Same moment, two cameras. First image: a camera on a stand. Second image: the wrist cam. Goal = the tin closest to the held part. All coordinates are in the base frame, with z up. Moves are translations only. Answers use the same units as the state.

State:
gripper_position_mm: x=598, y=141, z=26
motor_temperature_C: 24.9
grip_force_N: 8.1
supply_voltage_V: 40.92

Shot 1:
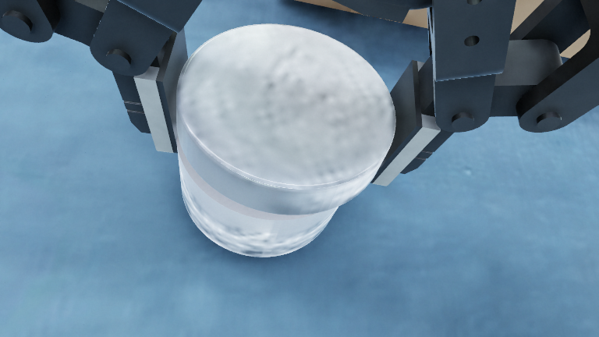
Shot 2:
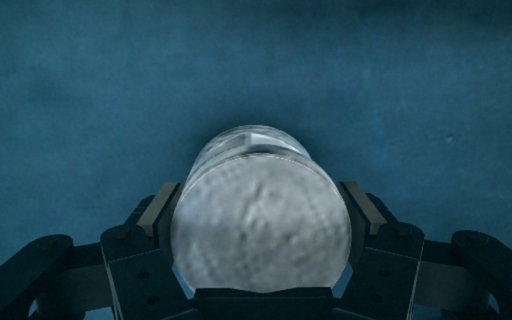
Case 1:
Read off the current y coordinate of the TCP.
141
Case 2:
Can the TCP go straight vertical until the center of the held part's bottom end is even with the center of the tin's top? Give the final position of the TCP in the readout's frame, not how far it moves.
x=598, y=141, z=20
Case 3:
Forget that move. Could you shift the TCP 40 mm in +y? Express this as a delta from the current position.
x=0, y=40, z=0
